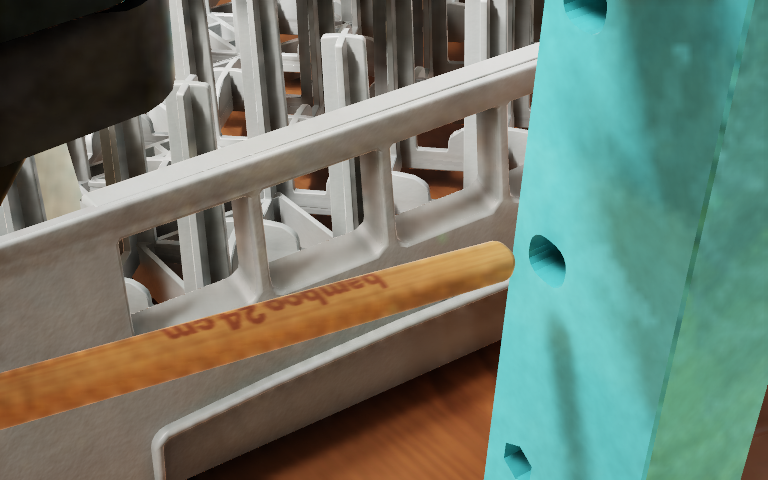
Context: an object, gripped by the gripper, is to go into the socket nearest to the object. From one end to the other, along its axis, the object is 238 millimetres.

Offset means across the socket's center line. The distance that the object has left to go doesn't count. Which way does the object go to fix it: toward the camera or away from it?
Away from the camera, 3.3 mm.

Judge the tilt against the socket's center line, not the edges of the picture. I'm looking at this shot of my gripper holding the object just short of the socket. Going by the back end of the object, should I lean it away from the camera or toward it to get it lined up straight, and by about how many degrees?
Away from the camera, 7°

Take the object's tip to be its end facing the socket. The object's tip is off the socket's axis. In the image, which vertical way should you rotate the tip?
Up

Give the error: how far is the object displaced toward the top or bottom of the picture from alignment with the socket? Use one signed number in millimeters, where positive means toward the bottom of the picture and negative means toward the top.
-3.5 mm

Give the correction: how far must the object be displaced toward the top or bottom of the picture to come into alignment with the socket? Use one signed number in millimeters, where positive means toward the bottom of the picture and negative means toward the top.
+3.5 mm

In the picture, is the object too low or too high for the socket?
It's too high in the picture.
